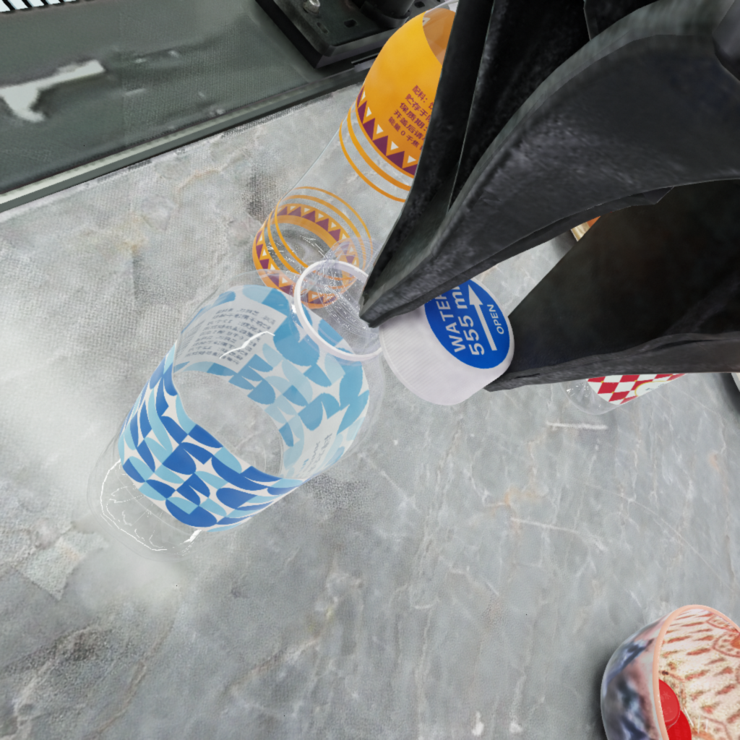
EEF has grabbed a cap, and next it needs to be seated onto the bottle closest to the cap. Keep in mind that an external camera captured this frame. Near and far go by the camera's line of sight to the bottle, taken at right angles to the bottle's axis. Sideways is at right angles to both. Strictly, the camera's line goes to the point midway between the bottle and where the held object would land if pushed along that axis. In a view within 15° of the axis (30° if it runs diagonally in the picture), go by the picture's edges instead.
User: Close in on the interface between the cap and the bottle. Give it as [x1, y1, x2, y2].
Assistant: [240, 240, 610, 610]
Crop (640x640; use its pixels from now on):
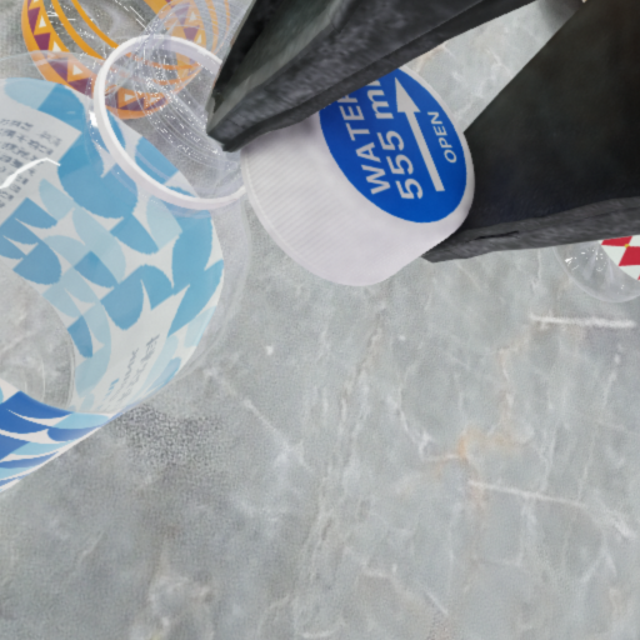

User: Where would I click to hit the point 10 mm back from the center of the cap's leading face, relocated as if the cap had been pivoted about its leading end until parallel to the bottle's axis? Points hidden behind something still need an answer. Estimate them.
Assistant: (373, 155)

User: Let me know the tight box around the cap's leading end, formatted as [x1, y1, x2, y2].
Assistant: [239, 96, 413, 286]

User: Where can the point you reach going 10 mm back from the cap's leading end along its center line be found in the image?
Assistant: (373, 155)

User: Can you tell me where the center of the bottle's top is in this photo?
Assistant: (236, 68)

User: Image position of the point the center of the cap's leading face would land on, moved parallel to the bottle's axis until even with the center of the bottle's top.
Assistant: (326, 191)

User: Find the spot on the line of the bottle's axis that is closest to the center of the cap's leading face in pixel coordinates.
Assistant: (240, 65)

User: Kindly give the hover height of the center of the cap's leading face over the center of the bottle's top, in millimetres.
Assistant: 1.0

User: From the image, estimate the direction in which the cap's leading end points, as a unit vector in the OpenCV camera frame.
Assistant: [-0.52, 0.42, 0.74]

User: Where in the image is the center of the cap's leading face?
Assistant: (330, 188)

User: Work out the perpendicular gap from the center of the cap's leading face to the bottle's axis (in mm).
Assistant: 21.8
